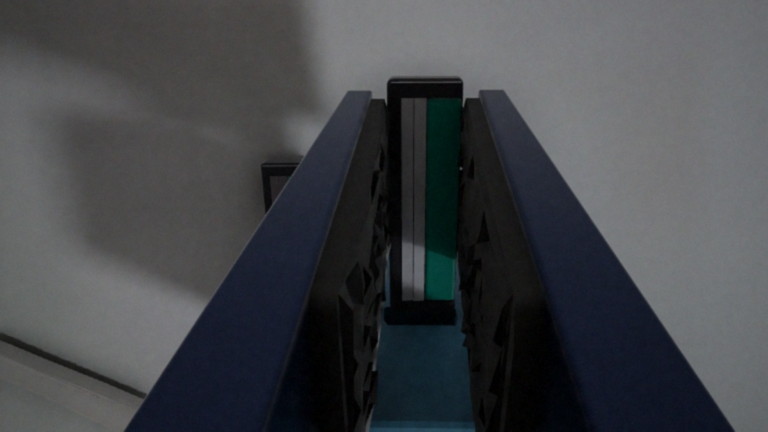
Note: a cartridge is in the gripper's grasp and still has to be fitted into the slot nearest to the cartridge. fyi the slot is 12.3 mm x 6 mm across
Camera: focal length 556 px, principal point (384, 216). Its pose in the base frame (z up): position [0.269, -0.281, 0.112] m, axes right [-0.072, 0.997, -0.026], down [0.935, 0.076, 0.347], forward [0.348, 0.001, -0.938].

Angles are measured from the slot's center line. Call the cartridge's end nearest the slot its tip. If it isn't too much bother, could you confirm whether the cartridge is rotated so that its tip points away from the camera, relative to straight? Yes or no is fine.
Yes
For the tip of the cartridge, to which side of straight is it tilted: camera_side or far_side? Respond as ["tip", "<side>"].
["tip", "far_side"]
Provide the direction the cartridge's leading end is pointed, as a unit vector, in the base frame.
[1.00, 0.09, -0.04]
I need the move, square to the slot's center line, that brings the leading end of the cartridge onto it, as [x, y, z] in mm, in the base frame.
[0.0, -0.4, 2.3]
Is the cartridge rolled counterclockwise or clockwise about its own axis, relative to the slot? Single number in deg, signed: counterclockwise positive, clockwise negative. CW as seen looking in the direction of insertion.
-2
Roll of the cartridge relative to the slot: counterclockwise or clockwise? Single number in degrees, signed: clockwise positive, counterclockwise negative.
2
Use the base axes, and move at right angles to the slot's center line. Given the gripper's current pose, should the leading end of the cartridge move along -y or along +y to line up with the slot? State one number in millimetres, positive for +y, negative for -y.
-0.4
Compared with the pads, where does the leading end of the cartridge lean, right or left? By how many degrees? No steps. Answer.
0°
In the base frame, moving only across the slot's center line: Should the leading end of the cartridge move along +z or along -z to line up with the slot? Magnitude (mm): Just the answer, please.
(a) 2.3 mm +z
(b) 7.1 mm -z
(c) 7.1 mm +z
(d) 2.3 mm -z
a
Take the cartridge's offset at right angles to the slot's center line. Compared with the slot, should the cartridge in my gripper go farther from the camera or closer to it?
It should go closer to the camera.
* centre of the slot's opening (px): (420, 315)
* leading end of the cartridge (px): (422, 307)
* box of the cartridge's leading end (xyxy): [390, 299, 454, 315]
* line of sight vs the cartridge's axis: 58°
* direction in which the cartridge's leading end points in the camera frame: [0.02, 0.92, 0.38]
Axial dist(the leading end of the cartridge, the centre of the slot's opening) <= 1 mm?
yes
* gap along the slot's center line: 0.3 mm
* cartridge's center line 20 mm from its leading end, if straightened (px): (424, 195)
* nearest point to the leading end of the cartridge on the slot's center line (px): (420, 314)
